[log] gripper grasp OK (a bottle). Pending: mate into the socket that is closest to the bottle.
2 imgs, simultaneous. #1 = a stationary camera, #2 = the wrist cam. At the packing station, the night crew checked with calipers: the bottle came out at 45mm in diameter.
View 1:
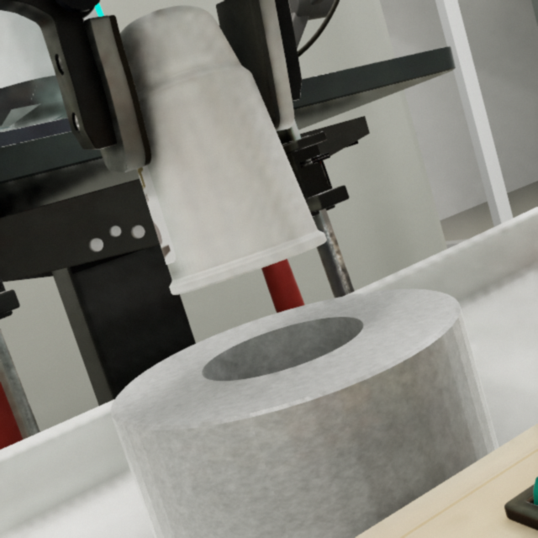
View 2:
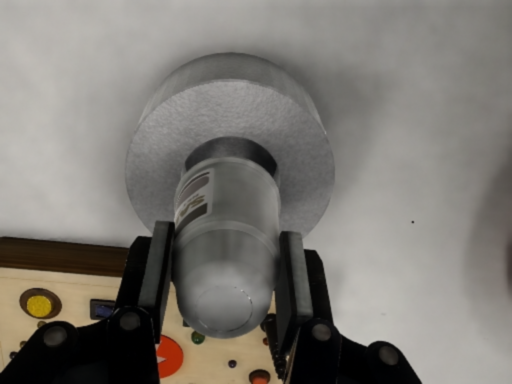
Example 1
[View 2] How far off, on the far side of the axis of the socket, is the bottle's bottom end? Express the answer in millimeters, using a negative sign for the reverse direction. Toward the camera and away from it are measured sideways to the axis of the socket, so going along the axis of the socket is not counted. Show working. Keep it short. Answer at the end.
View 2: leading end at [227, 204], socket at [230, 182]
View 1: leading end at [249, 268], socket at [282, 346]
Let g be the gap along the axis, d the offset away from view 2's camera, and s the offset to the right in view 2
s ≈ -1.1 mm
In view 2 it looks 9.5 mm out along the axis: 0.48 g + 0.88 d = 9.5
In view 1 it looks 23.2 mm out along the axis: 0.97 g - 0.21 d + 0.12 s = 23.2
Solving: g = 23.6 mm, d = -2.1 mm
Final answer: -2.1
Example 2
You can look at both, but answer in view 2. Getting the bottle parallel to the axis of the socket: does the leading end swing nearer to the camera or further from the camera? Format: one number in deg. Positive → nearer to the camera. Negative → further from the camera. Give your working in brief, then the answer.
Leading end at [227, 204]
50 mm back along its center line: [227, 271]
If it were straight, that would be at [225, 281]
The difference has a component of 9.7 px nearer to the camera
At about 2.32 px/mm, that's 9.7 / 2.32 = 4.2 mm
Its rear end leans asin(4.2 / 50) = 5° that way, so its leading end points further from the camera
Final answer: 5
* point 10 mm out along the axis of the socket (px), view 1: [271, 312]
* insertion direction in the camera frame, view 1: [0.29, 0.95, 0.13]
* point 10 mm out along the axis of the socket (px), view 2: [230, 192]
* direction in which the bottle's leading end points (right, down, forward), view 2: [-0.05, -0.42, 0.90]
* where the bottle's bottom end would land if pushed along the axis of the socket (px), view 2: [228, 178]
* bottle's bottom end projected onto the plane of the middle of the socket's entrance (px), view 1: [274, 347]
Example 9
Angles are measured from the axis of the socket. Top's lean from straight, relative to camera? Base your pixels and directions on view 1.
4° away from the camera.
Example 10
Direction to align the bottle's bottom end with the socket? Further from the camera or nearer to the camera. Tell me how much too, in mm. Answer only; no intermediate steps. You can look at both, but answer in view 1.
1.2 mm nearer
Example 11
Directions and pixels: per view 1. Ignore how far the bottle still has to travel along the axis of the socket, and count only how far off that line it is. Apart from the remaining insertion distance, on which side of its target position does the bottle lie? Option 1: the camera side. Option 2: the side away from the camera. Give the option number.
2
